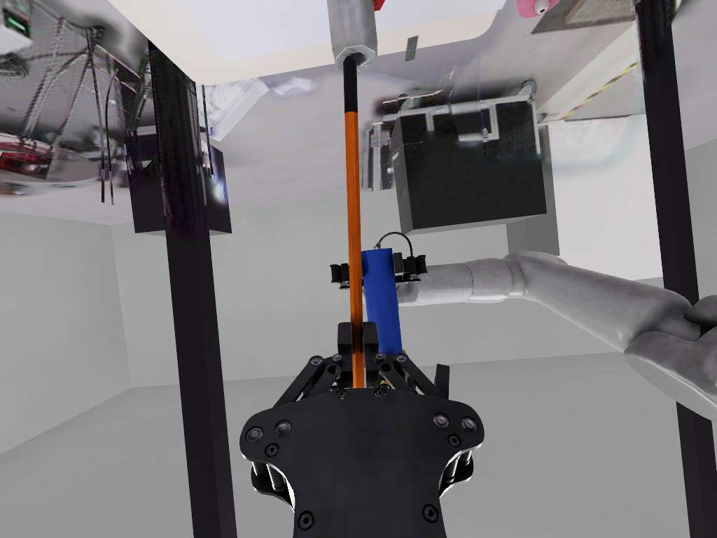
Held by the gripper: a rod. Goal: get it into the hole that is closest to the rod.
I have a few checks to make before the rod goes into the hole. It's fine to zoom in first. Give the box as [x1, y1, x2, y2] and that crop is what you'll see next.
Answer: [310, 10, 420, 120]
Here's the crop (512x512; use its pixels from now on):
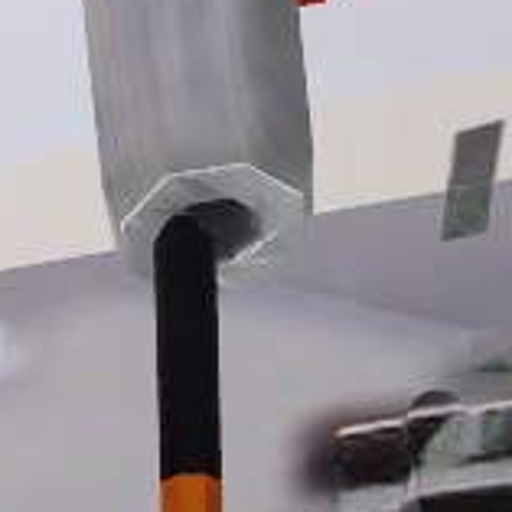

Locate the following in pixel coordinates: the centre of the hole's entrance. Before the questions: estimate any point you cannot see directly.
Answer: (214, 236)

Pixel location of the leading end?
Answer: (183, 222)

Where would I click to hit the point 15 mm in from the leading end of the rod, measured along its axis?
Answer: (187, 367)

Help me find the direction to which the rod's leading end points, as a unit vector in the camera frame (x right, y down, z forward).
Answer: [-0.02, -0.99, -0.14]

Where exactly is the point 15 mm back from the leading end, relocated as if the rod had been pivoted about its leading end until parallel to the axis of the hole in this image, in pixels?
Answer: (198, 358)

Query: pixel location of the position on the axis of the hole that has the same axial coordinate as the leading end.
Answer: (216, 256)

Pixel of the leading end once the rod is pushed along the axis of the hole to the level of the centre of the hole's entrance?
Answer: (181, 201)

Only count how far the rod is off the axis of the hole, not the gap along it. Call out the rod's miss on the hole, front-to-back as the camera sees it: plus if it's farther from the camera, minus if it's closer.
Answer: -6.4 mm

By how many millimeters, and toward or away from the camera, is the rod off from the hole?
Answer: 6.4 mm toward the camera.

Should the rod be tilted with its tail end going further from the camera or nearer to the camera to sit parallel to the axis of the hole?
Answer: Nearer

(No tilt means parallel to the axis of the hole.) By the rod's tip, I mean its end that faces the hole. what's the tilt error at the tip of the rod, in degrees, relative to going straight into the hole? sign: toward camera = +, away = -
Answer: +6°
